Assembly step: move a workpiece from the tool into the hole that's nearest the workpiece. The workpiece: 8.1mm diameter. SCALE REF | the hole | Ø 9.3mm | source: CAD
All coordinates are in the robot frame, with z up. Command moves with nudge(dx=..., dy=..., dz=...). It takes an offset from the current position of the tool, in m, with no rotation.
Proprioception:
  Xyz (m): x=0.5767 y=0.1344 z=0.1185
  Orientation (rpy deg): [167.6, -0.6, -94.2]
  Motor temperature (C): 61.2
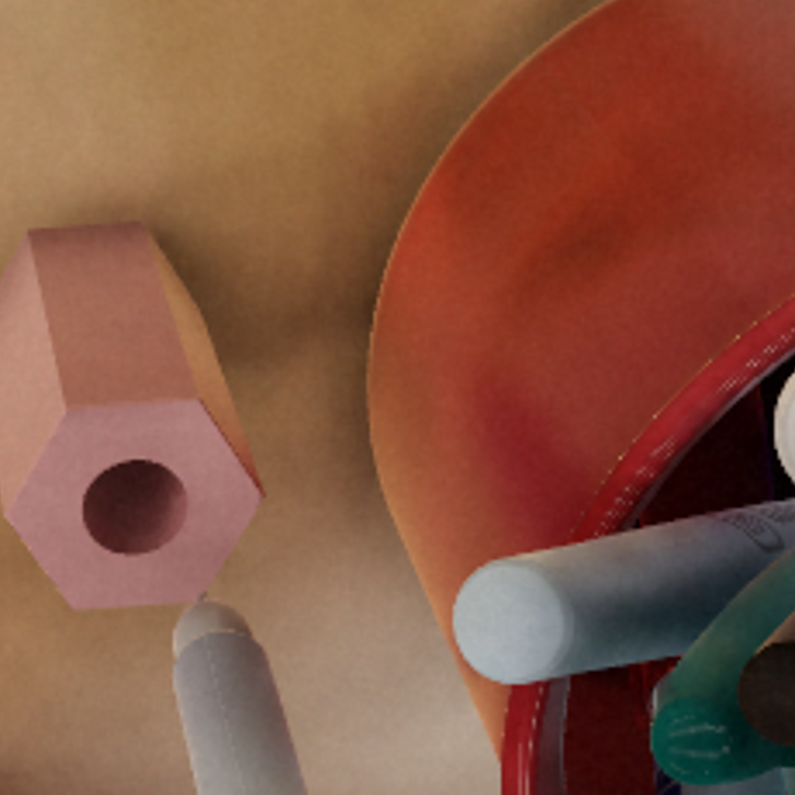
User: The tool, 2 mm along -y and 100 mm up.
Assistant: nudge(dx=0.0000, dy=-0.0020, dz=0.1000)
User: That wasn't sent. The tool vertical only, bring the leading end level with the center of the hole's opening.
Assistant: nudge(dx=0.0000, dy=0.0000, dz=-0.0037)
